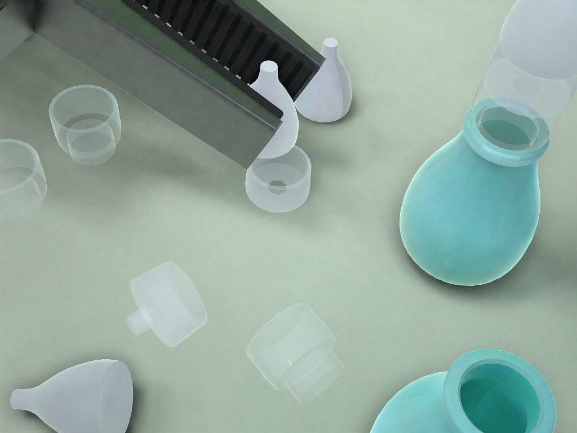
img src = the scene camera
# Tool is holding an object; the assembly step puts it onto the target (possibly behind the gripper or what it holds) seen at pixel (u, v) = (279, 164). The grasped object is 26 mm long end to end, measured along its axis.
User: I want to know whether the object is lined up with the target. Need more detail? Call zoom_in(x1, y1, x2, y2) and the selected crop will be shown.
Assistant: zoom_in(180, 40, 360, 220)
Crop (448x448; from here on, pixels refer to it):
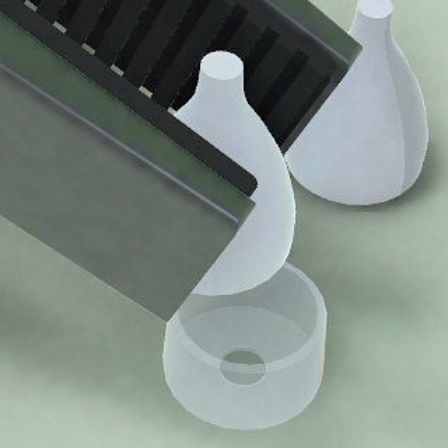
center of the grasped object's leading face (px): (210, 235)
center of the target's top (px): (248, 309)
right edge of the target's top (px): (327, 315)
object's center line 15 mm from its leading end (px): (216, 142)
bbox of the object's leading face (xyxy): [127, 176, 292, 297]
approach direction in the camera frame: [-0.07, 0.59, 0.80]
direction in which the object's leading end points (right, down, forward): [-0.08, 0.60, 0.79]
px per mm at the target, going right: 8.3
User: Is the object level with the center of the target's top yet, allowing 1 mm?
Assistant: no
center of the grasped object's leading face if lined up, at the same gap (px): (251, 271)
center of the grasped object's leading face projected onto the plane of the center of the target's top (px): (207, 273)
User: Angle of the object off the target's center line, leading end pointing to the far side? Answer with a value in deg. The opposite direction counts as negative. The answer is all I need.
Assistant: -1
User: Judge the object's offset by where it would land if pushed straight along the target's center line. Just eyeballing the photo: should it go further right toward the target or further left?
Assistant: It should go further right.
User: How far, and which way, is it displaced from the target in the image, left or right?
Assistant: 5.2 mm left
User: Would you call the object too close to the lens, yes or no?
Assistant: No
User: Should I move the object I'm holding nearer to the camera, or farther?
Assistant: I should move it nearer.
